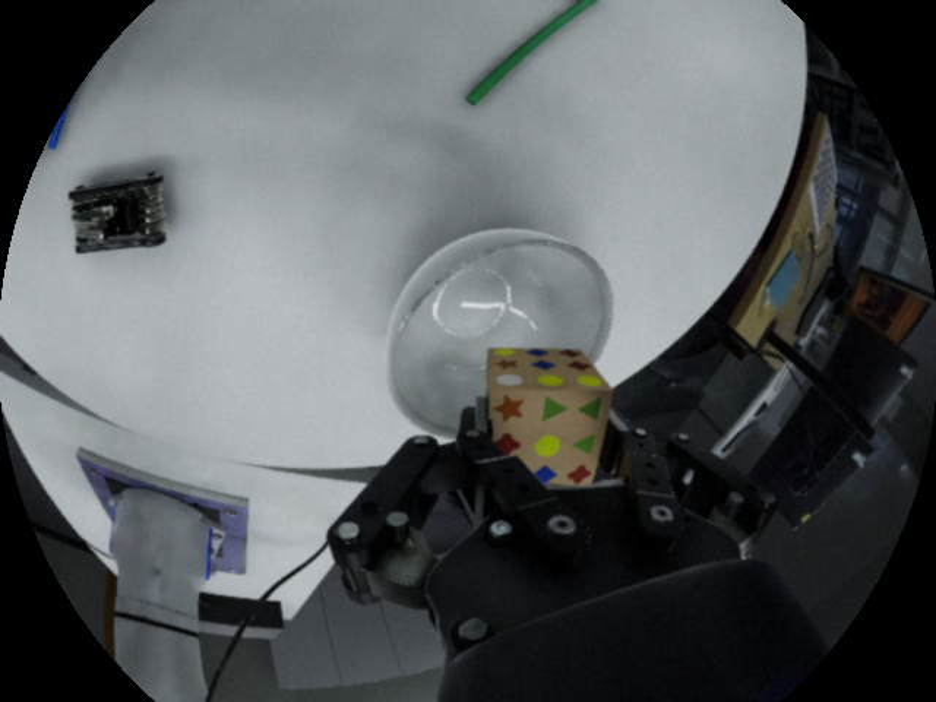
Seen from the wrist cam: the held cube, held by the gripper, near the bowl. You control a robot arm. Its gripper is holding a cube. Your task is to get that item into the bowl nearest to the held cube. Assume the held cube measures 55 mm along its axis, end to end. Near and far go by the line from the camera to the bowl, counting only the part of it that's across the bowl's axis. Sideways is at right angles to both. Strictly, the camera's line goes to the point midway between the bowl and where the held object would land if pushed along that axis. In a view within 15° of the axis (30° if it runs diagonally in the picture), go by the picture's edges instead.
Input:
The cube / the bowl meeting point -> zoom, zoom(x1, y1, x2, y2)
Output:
zoom(280, 230, 670, 620)
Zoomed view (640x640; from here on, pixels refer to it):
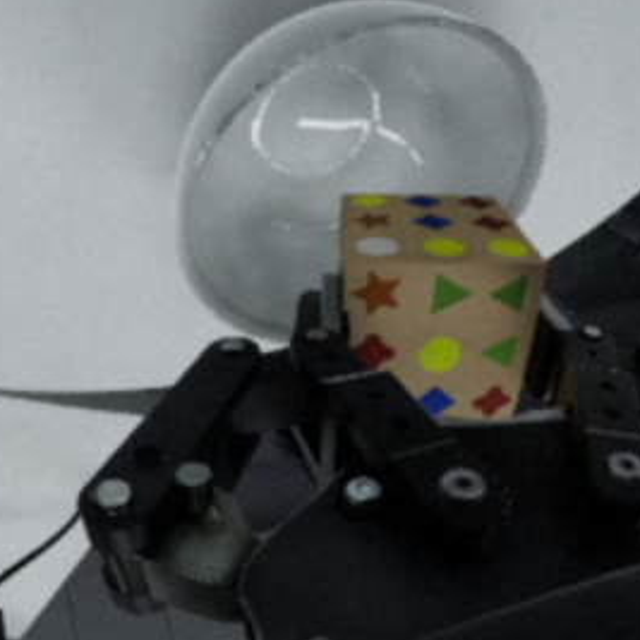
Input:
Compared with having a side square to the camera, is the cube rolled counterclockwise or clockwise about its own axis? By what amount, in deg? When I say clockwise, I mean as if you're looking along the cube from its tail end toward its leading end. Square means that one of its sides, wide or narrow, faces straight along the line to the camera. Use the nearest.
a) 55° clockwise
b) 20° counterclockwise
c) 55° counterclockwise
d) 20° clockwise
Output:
d
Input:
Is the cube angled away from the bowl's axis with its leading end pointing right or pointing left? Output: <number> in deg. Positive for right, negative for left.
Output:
7
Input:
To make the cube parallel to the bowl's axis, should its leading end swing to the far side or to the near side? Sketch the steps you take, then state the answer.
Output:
If it were straight, the cube would be seen about 55° from end-on
It's seen about 27° from end-on
Its tail end leans 55 - 27 = 28° to the near side, so its leading end points to the far side
Final answer: Near side
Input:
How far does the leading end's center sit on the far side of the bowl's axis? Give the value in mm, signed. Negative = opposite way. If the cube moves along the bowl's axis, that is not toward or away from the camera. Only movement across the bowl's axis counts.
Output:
8.7
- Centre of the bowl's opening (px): [383, 213]
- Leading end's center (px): [412, 264]
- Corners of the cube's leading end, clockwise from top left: [340, 192], [491, 194], [473, 325], [336, 326]
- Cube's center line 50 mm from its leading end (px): [436, 342]
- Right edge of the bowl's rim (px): [535, 102]
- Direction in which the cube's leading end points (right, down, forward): [0.04, -0.32, 0.95]
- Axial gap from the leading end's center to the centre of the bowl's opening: 19.9 mm
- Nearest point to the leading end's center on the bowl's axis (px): [408, 248]
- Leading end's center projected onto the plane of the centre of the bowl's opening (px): [388, 229]
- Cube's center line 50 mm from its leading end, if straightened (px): [485, 371]
